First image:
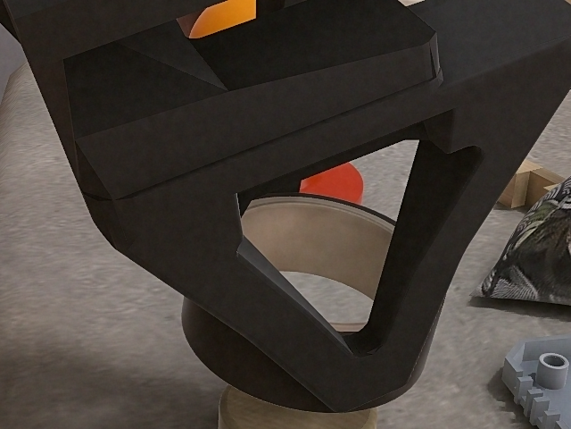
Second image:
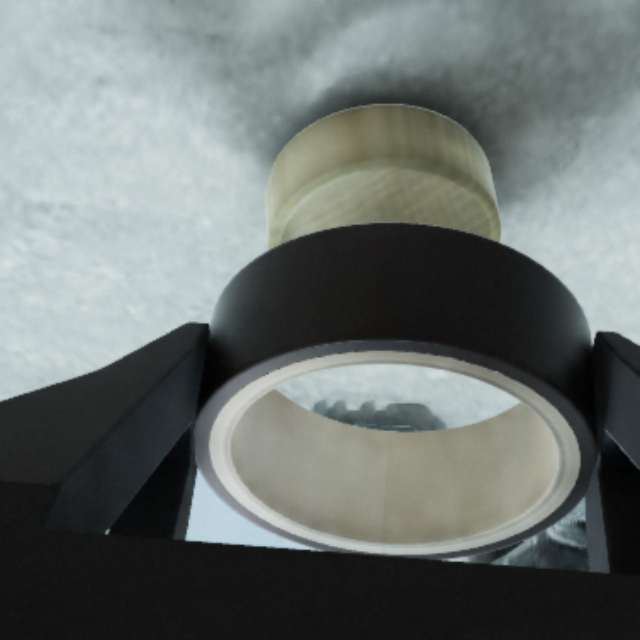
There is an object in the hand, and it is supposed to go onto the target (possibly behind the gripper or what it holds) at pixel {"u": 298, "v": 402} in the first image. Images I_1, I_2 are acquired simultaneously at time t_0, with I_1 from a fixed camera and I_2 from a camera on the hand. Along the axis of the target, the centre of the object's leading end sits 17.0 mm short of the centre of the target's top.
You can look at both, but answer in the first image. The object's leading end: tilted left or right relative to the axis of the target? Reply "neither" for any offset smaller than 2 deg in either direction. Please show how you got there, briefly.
Leading end at (304,329)
10 mm back along its center line: (313,288)
If it were straight, that would be at (307,284)
The difference has a component of 6.3 px right
At about 5.2 px/mm, that's 6.3 / 5.2 = 1.2 mm
Its back end leans asin(1.2 / 10) = 7° that way, so its leading end points left
So: Left
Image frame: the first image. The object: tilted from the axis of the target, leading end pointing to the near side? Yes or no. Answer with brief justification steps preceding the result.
If it were straight, the object would be seen about 59° from end-on
It's seen about 54° from end-on
Its back end leans 59 - 54 = 5° to the near side, so its leading end points to the far side
So: No
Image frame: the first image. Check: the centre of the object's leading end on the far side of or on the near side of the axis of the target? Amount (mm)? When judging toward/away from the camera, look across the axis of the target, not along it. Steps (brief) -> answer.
The first image: leading end at (304,329), target at (298,402)
The second image: leading end at (400,345), target at (386,247)
Let g be the gap along the axis, d the offset away from the first image's camera, and s the offset to the right in the first image
s ≈ 0.1 mm
In the first image it looks 14.2 mm out along the axis: 0.82 g + 0.57 d = 14.2
In the second image it looks 0.2 mm across the axis (right is positive): 0.83 d - 0.56 s = 0.2
Solving: g = 17.1 mm, d = 0.3 mm
So: 0.3 mm to the far side
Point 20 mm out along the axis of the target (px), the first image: (304,317)
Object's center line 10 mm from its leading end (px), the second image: (396,412)
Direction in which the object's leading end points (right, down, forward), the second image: [0.04, -0.70, 0.72]
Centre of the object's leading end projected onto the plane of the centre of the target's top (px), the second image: (387,248)
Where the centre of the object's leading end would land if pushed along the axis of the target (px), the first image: (299,401)
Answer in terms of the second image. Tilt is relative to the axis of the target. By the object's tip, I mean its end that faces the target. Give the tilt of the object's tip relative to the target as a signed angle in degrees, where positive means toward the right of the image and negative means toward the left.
+9°
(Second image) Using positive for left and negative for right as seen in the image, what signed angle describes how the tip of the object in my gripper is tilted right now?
-9°
